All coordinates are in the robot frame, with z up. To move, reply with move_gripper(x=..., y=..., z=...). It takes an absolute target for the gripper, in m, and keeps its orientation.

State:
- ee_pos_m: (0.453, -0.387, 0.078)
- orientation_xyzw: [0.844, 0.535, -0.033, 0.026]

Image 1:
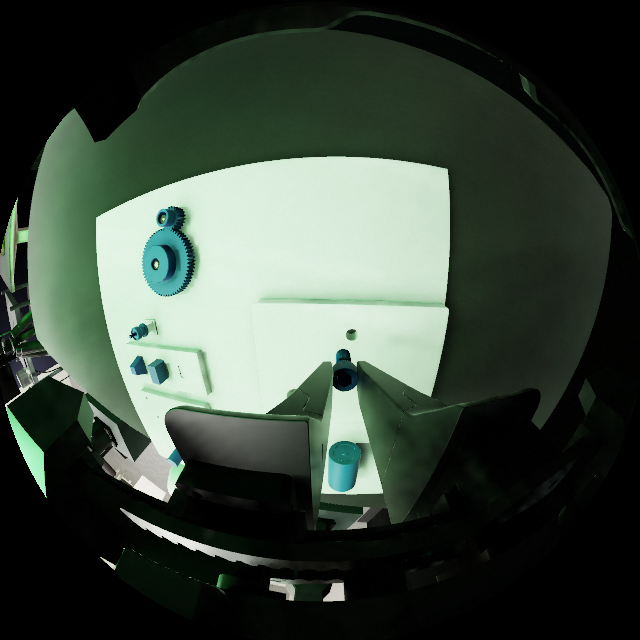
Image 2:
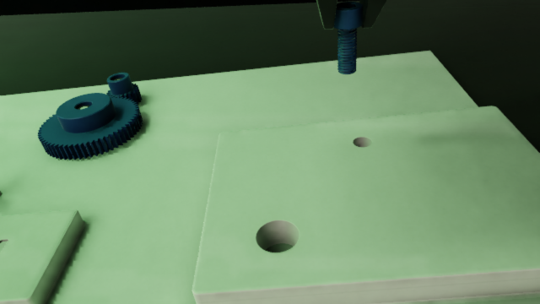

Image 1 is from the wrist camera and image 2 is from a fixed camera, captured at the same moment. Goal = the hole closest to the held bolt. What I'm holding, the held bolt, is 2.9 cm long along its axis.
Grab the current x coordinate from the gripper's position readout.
0.453
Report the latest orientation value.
[0.844, 0.535, -0.033, 0.026]
